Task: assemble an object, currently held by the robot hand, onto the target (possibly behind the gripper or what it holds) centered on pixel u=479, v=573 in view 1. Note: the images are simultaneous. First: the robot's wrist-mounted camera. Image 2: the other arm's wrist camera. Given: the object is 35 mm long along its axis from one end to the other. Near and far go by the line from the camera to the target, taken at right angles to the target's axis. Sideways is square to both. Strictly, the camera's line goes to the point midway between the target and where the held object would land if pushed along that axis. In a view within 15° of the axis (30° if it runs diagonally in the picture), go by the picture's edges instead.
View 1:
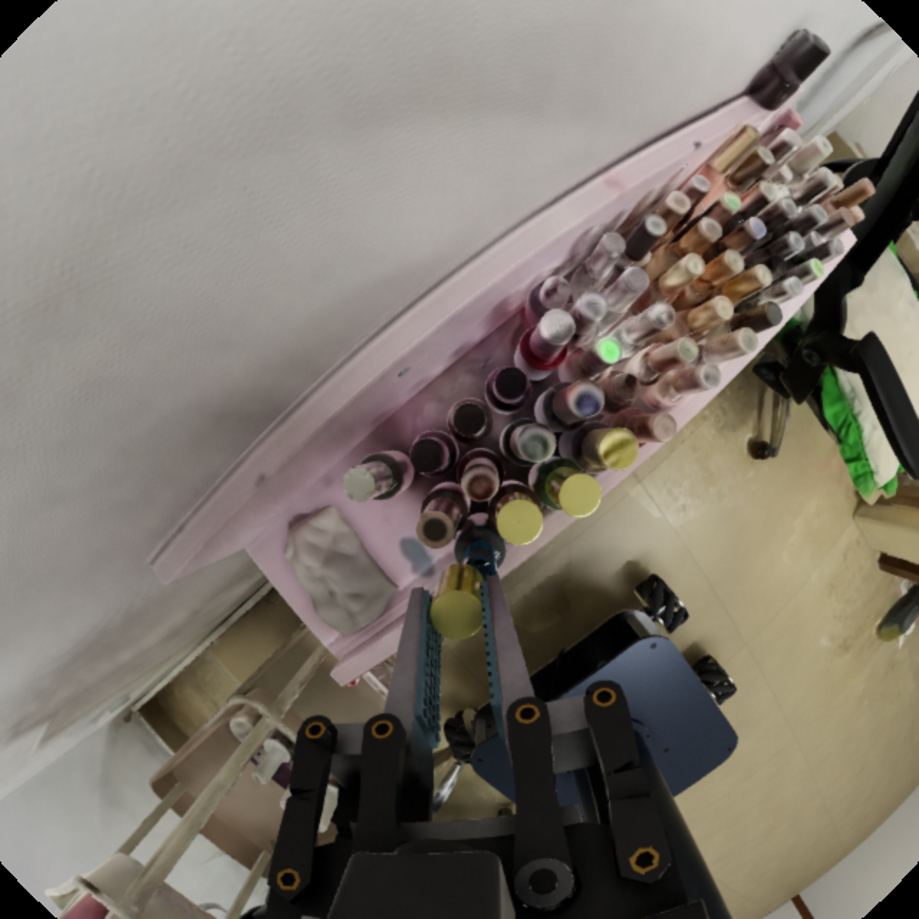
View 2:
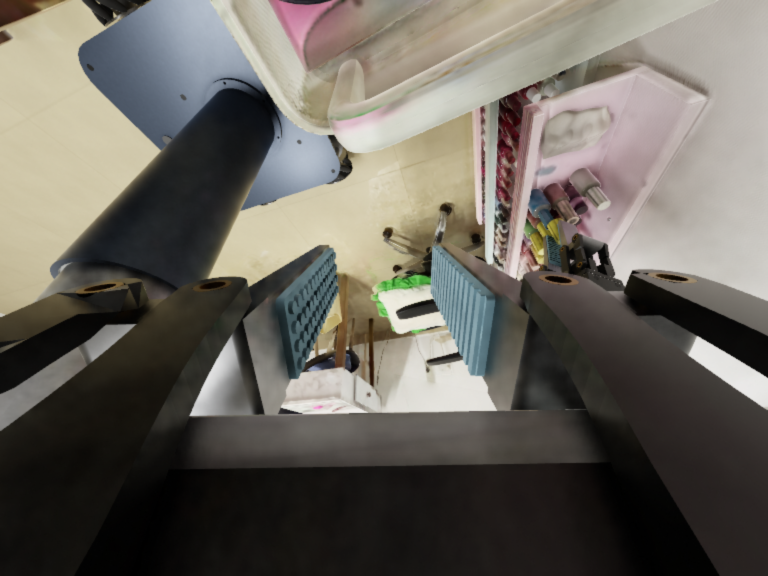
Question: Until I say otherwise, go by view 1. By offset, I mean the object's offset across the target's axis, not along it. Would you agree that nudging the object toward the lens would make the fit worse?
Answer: No

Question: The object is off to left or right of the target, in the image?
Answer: Left

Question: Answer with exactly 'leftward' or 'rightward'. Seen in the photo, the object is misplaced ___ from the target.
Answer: leftward

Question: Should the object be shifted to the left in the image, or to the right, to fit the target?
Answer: It should be shifted to the right.
